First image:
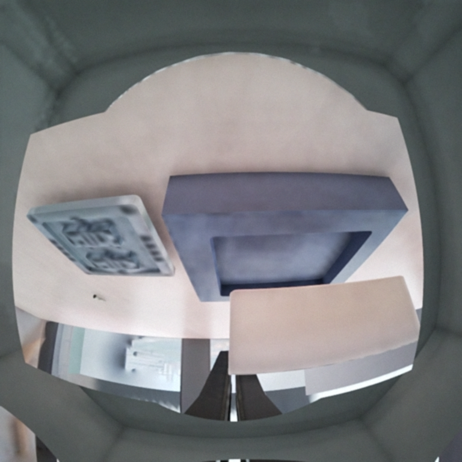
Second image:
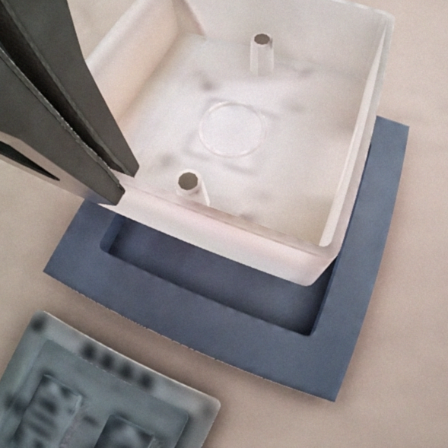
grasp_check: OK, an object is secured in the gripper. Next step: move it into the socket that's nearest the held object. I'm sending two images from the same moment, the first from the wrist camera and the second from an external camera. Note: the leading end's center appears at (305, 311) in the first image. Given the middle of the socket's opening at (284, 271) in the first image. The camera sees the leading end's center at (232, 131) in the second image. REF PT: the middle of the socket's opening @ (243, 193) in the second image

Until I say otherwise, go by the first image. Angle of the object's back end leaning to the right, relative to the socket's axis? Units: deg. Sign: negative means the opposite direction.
-0.4
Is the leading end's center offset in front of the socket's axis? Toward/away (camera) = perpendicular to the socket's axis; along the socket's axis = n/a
yes
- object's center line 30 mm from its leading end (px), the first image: (311, 362)
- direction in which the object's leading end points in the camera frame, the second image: [0.09, 0.51, 0.85]
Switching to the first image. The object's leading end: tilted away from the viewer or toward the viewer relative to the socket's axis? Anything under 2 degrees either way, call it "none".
none
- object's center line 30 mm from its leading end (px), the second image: (227, 72)
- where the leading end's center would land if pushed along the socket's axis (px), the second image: (235, 172)
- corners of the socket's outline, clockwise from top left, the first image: (209, 236), (374, 230), (324, 289), (220, 296)
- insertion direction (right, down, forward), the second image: [0.07, 0.52, 0.85]
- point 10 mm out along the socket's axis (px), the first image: (286, 286)
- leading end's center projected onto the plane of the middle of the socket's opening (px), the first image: (297, 266)
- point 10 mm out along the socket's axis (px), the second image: (243, 181)
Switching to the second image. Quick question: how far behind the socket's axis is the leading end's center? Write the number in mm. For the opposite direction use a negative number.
+9.6
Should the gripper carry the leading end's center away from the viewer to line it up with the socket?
no
